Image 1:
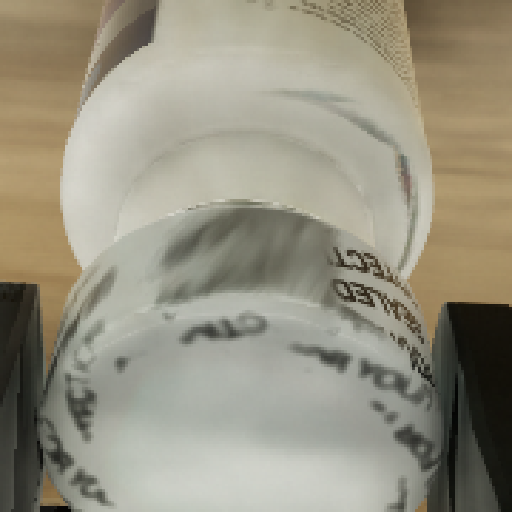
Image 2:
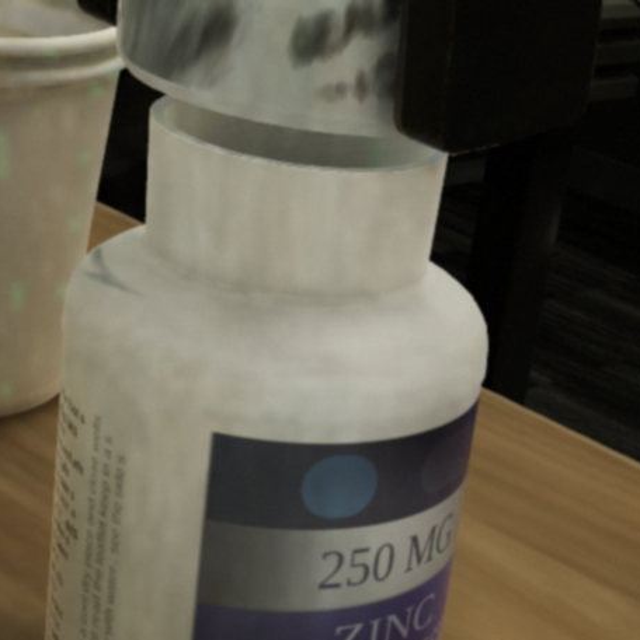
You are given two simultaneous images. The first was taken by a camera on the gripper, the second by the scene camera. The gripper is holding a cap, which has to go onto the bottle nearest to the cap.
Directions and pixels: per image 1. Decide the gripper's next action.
It's lined up and straight, so push it straight on.
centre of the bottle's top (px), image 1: (242, 316)
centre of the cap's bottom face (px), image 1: (242, 343)
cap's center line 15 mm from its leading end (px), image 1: (238, 445)
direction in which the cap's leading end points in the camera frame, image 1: [0.02, -0.59, 0.80]
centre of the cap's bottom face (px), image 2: (306, 86)
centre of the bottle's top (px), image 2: (301, 126)
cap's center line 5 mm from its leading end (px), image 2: (311, 38)
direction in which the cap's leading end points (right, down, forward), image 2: [-0.17, 0.89, 0.42]
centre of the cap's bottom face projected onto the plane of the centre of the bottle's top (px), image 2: (301, 125)
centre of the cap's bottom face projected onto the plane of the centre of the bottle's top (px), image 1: (243, 318)
